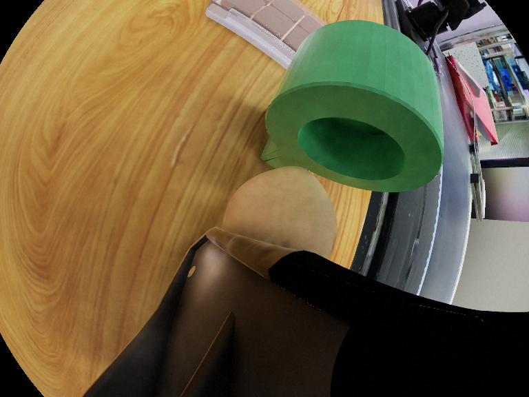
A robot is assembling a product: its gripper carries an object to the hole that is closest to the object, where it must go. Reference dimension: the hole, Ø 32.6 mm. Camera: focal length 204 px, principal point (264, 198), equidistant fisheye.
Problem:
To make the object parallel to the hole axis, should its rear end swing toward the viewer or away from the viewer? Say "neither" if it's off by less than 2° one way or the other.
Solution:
neither
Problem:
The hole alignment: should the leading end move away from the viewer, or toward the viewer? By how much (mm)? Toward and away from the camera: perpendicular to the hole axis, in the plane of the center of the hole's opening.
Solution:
Toward, 3.5 mm
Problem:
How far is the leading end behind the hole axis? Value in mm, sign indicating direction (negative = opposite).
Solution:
3.5
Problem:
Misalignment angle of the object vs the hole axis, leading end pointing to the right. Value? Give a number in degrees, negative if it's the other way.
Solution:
0
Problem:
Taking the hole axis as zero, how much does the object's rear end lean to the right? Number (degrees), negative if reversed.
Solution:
0
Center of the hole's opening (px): (350, 154)
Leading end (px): (302, 168)
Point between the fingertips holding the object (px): (271, 255)
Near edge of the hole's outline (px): (366, 123)
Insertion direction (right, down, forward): [0.36, -0.92, 0.16]
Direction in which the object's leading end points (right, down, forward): [0.37, -0.92, 0.14]
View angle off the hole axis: 61°
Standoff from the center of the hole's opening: 7.8 mm
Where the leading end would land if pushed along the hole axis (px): (309, 146)
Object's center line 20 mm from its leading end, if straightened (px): (278, 233)
